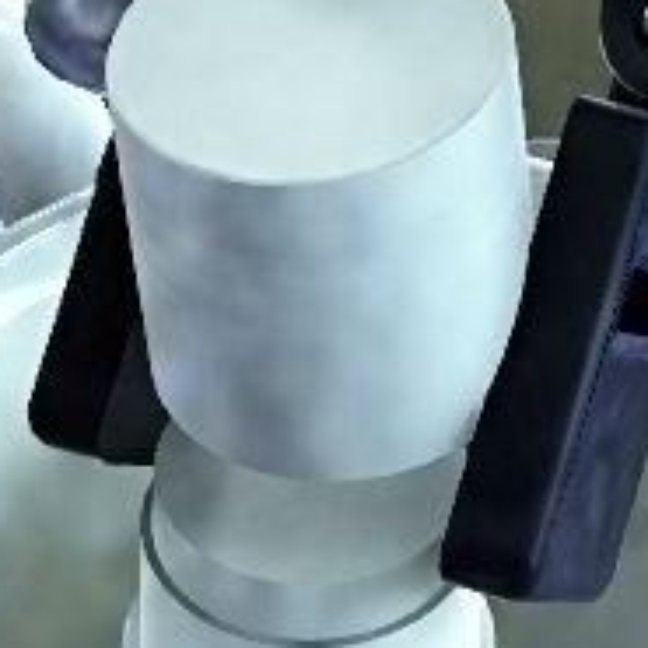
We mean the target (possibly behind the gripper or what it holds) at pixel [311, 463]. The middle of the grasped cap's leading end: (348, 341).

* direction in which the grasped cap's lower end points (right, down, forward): [0.07, 0.79, 0.61]
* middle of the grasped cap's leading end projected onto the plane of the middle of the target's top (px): (346, 451)
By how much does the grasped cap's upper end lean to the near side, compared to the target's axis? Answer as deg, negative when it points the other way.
-1
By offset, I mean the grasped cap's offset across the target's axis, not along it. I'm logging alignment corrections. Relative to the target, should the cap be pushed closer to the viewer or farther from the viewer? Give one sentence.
It should be pushed closer to the viewer.
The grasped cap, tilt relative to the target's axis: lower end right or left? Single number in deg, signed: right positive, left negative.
6
